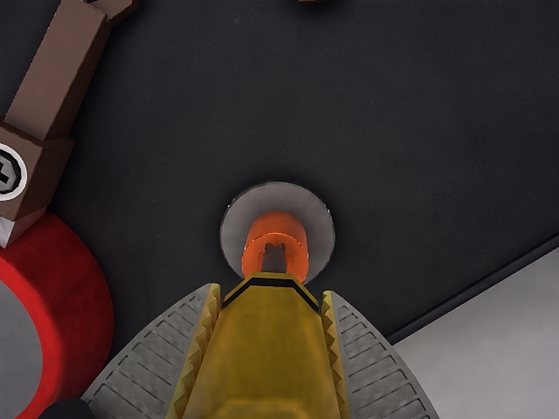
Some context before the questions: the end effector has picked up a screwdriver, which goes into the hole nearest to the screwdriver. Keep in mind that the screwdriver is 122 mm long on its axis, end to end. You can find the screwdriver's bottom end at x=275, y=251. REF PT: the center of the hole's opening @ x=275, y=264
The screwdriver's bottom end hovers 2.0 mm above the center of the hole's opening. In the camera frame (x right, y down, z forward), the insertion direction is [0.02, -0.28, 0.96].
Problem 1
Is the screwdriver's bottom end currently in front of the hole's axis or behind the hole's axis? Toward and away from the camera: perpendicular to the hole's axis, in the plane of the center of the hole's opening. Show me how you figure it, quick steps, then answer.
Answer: Leading end at x=275, y=251, hole at x=275, y=264
Gap along the axis ≈ 2.0 mm
Pushed straight in, it lands at x=275, y=249
Its miss has a component of 15.7 px toward the viewer
Scale that way ≈ 2.25 px/mm
Offset = 15.7 / 2.25 = 7.0 mm
=> In front

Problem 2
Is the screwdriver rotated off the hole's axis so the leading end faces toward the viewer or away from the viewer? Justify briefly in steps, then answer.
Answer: If it were straight, the screwdriver would be seen about 22° from end-on
It's seen about 15° from end-on
Its back end leans 22 - 15 = 7° toward the viewer, so its leading end points away from the viewer
=> Away
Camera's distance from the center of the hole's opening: 18.8 cm
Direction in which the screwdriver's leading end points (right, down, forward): [0.01, -0.17, 0.99]
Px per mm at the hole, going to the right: 2.4
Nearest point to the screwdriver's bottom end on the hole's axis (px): x=275, y=266
